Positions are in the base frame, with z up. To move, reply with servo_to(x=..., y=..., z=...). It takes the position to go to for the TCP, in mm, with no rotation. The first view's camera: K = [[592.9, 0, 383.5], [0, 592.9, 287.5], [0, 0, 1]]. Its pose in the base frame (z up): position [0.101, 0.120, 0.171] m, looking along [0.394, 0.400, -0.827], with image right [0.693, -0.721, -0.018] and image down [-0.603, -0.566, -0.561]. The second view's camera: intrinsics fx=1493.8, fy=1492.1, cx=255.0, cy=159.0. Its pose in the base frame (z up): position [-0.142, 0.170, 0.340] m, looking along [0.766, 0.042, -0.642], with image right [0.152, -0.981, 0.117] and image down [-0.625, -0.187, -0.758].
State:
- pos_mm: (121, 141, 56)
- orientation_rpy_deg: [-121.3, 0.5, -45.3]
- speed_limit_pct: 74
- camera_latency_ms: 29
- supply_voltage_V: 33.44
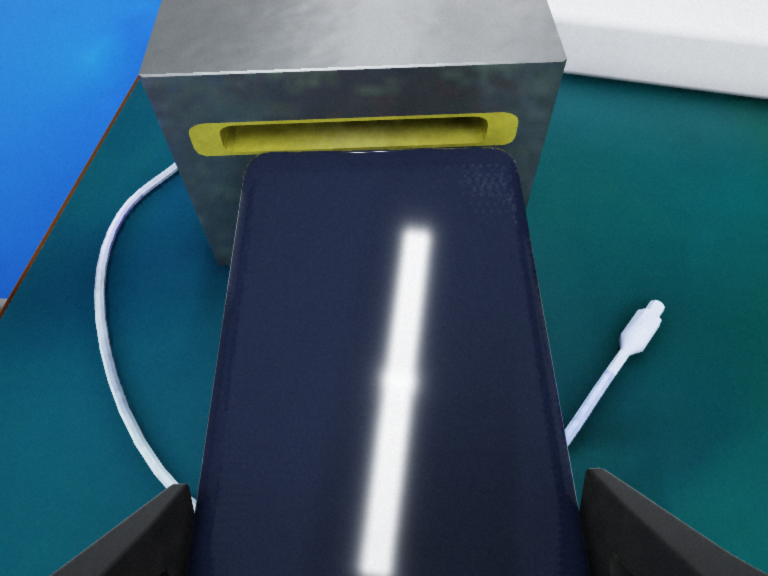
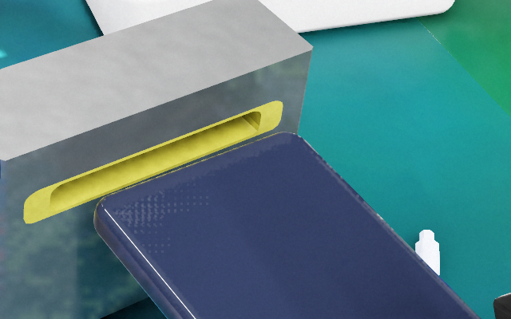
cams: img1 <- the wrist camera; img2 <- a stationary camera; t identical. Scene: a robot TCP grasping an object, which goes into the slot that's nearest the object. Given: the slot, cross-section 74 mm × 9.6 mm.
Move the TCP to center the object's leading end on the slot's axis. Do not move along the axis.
servo_to(x=116, y=146, z=58)
